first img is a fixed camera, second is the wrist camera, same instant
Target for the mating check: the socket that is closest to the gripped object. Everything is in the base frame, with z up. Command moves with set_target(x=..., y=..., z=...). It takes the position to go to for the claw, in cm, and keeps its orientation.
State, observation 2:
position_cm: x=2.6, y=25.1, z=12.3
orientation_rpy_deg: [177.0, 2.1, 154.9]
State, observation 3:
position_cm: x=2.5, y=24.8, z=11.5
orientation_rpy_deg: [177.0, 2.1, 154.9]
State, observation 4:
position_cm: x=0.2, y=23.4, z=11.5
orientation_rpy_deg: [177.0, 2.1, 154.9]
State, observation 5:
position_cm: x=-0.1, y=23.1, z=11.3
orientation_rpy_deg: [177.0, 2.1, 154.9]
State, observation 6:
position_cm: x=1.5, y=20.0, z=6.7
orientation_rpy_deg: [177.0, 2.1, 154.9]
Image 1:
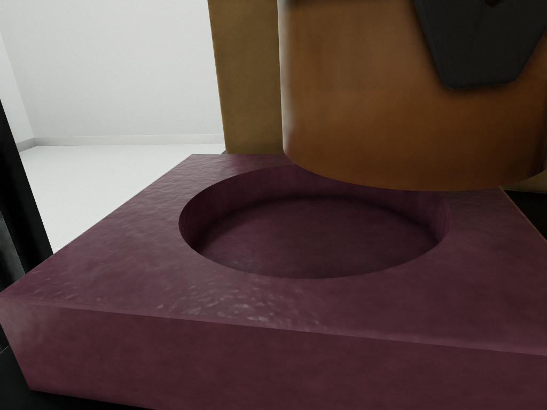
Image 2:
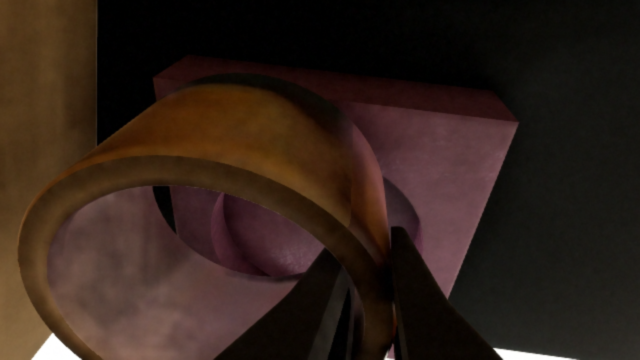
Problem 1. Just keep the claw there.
set_target(x=1.5, y=20.0, z=6.7)

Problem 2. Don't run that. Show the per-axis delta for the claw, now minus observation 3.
x=-1.0, y=-4.8, z=-4.8

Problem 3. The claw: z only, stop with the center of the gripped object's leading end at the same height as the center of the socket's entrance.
set_target(x=1.5, y=20.0, z=5.3)
